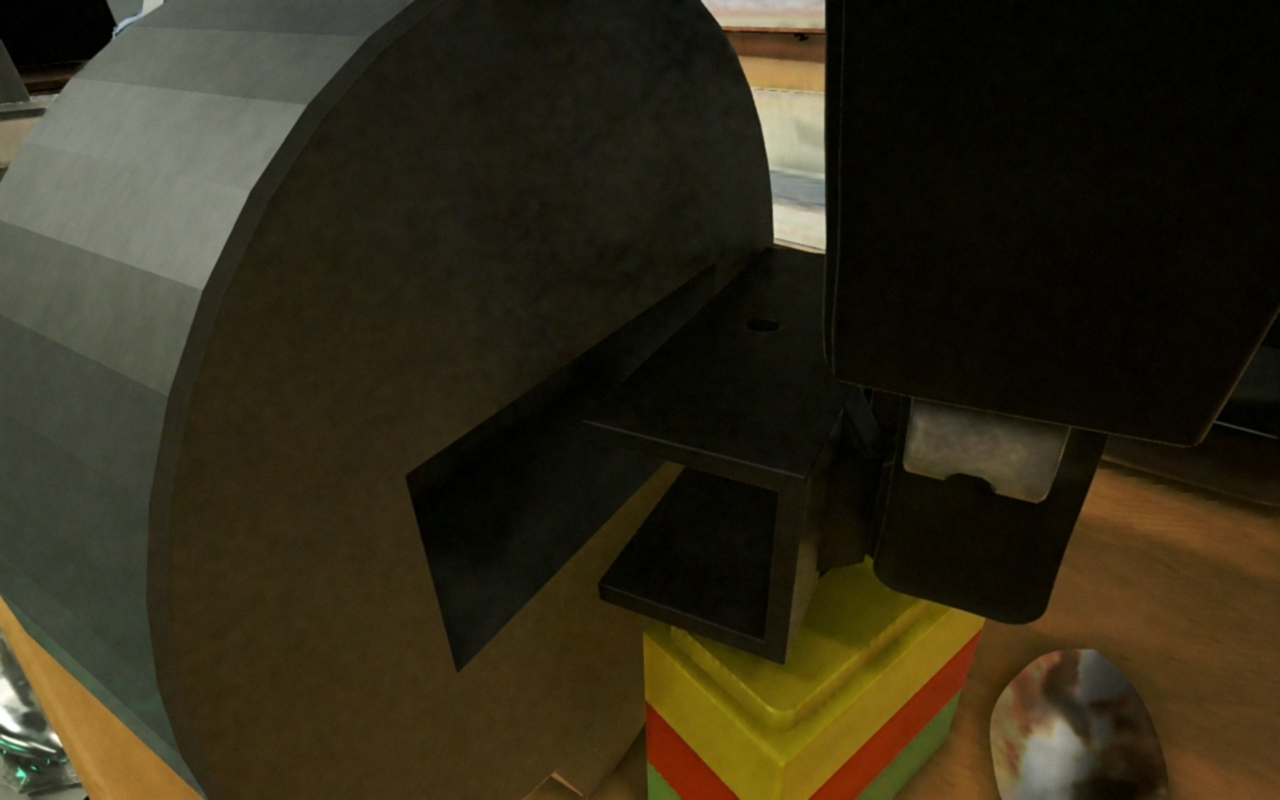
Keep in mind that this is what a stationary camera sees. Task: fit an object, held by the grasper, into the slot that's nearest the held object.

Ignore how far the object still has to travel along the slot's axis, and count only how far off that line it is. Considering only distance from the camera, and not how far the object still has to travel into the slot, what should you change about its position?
Move it closer to the camera
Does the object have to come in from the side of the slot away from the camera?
Yes
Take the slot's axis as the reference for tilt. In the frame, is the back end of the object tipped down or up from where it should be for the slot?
up
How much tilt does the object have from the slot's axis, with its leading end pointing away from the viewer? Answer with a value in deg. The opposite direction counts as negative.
-4.6
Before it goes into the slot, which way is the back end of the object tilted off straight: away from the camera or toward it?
The back end is tilted 4.6° away from the camera.
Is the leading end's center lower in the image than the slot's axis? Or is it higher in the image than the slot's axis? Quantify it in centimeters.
1.2 cm higher
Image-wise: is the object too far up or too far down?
Too far up
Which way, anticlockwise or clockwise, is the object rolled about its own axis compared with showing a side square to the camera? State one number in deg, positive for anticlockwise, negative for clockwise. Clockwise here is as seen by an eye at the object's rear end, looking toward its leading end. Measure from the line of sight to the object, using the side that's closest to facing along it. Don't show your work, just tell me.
33.5
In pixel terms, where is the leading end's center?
[690, 394]
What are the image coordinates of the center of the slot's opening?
[605, 435]
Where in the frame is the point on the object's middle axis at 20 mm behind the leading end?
[794, 418]
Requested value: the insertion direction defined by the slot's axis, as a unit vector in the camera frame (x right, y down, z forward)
[-0.84, -0.26, 0.47]
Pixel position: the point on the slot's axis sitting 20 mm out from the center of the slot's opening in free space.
[712, 473]
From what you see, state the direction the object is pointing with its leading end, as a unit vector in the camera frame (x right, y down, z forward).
[-0.89, -0.22, 0.39]
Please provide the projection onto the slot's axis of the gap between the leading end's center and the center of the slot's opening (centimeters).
0.4
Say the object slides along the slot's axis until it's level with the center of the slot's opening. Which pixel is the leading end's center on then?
[673, 389]
